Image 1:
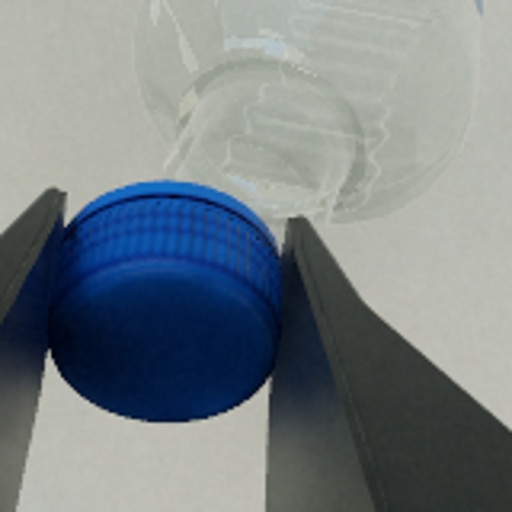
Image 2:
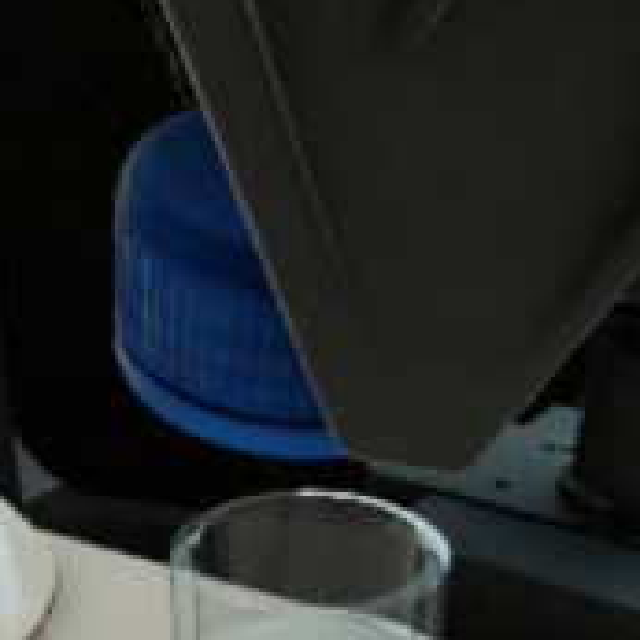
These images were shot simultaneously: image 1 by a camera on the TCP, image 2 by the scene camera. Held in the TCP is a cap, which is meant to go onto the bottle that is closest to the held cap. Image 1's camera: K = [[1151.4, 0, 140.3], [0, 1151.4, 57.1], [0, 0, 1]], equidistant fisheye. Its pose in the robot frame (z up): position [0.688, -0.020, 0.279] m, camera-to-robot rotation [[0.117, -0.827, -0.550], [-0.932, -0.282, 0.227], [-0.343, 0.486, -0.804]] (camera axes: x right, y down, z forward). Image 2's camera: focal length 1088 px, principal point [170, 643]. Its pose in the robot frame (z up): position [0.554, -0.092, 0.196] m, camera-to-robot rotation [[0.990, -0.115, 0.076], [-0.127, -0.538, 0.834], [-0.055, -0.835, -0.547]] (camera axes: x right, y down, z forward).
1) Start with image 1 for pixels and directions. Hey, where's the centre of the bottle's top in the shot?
[241, 204]

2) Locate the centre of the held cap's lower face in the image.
[168, 268]

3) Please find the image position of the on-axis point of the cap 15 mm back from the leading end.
[163, 344]

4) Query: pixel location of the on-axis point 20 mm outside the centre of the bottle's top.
[201, 288]

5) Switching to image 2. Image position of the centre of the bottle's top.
[307, 547]

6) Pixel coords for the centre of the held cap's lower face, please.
[291, 345]

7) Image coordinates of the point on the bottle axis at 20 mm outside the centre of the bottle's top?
[310, 341]

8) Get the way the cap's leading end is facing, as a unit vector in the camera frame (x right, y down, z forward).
[-0.02, 0.65, 0.76]

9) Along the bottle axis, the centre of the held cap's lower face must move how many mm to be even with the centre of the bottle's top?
18.0 mm

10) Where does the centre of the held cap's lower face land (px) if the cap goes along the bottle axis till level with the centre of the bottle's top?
[290, 522]

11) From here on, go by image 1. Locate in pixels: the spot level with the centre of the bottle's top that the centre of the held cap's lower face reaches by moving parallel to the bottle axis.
[206, 195]

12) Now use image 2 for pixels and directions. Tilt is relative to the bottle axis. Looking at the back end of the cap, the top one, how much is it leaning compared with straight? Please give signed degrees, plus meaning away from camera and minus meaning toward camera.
-16°

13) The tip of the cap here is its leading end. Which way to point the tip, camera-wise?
Toward the camera.

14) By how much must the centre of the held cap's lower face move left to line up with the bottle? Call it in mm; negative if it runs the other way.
-1.7

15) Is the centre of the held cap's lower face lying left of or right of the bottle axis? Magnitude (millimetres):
left, 1.7 mm

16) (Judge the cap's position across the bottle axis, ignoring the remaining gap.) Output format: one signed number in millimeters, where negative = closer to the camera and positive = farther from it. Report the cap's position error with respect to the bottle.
5.3

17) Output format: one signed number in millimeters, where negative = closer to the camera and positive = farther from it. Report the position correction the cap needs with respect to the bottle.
-5.3

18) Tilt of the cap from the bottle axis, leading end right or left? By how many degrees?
left, 6°

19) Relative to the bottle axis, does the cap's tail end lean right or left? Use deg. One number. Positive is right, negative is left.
6

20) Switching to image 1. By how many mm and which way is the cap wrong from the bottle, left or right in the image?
5.4 mm left
